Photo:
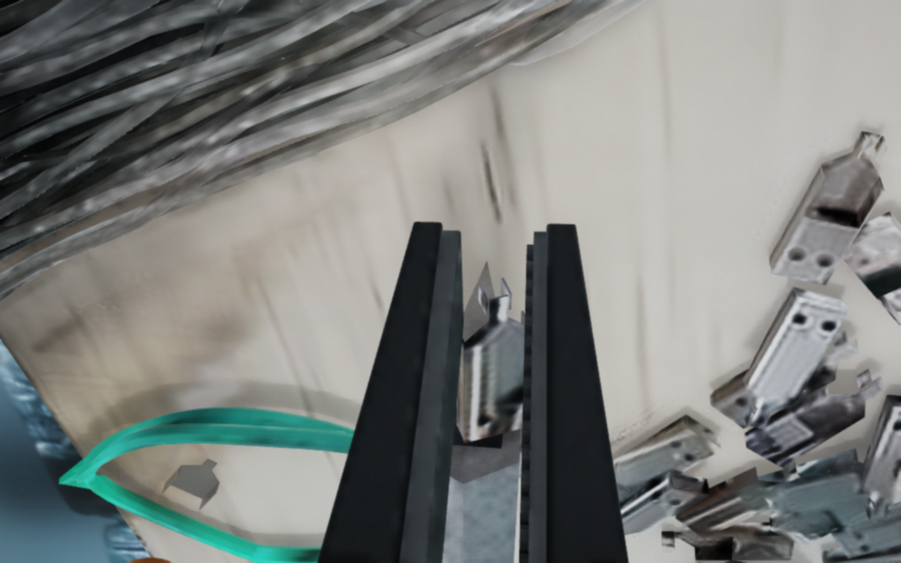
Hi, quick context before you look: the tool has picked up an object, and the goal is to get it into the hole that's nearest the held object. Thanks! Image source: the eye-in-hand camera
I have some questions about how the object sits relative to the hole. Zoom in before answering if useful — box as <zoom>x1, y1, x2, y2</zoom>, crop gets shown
<zoom>370, 280, 630, 540</zoom>
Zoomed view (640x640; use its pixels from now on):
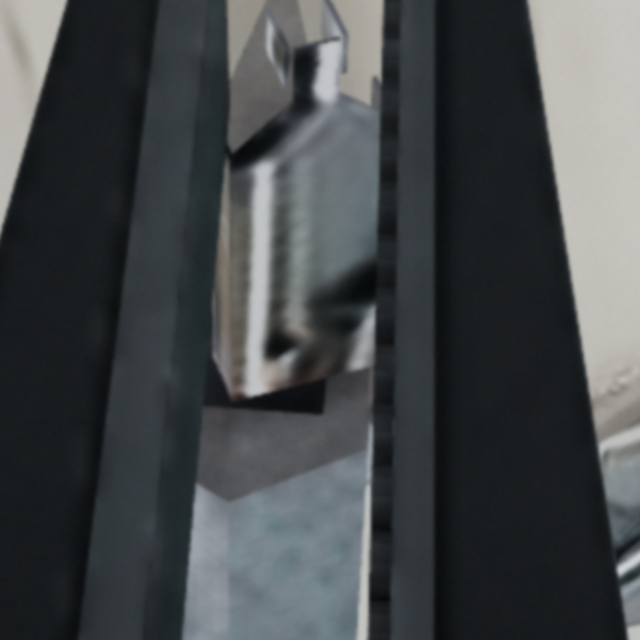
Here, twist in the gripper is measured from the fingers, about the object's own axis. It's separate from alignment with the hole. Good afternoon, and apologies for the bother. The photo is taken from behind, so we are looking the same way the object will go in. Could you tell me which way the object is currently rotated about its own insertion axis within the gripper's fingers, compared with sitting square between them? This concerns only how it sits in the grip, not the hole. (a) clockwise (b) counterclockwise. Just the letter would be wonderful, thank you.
b
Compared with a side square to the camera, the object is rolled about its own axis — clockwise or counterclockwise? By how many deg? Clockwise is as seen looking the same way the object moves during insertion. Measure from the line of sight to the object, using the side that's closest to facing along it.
20° counterclockwise
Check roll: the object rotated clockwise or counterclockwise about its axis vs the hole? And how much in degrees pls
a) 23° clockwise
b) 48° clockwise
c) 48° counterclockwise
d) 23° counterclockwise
d
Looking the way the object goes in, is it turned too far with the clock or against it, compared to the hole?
Against it
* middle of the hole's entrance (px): (241, 381)
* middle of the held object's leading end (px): (299, 359)
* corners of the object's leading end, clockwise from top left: (213, 356), (365, 318), (386, 363), (231, 402)
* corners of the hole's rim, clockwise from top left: (161, 348), (328, 360), (323, 414), (153, 402)
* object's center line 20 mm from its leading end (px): (303, 178)
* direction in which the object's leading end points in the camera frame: [0.02, 0.73, 0.68]
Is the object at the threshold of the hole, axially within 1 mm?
no
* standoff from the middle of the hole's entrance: 2.8 mm
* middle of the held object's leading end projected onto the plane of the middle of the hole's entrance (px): (299, 382)
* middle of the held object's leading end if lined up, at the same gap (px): (241, 358)
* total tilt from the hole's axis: 0°
